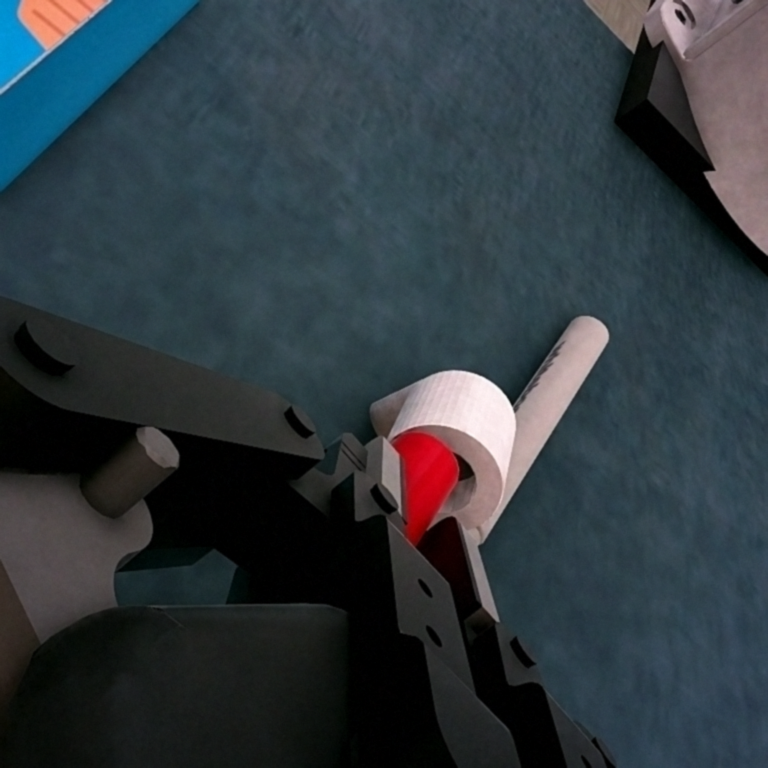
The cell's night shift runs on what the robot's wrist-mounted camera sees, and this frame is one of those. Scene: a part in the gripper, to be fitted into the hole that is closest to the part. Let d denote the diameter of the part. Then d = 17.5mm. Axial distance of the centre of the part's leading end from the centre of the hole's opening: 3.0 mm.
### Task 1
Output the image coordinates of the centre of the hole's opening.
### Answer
(438, 480)
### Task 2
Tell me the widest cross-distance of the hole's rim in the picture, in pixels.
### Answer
77 px
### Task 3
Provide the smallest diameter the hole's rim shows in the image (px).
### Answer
63 px
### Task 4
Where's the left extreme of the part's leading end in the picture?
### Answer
(393, 443)
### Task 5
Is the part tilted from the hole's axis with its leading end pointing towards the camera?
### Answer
Yes
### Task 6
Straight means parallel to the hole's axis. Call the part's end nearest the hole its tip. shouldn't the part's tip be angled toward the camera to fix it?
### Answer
no
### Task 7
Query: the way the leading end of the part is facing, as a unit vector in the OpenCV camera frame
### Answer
[0.45, -0.50, 0.74]
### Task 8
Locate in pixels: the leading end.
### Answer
(426, 460)
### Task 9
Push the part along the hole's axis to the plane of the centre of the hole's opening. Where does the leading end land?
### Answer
(428, 454)
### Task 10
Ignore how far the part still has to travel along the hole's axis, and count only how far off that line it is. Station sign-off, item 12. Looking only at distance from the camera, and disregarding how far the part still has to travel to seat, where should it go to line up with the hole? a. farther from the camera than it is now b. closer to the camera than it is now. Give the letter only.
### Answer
a
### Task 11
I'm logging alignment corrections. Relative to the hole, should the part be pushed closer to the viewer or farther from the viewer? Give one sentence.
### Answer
It should be pushed farther from the viewer.
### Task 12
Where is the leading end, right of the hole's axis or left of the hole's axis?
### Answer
Left
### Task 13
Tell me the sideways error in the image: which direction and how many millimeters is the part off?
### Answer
Left, 4.4 mm
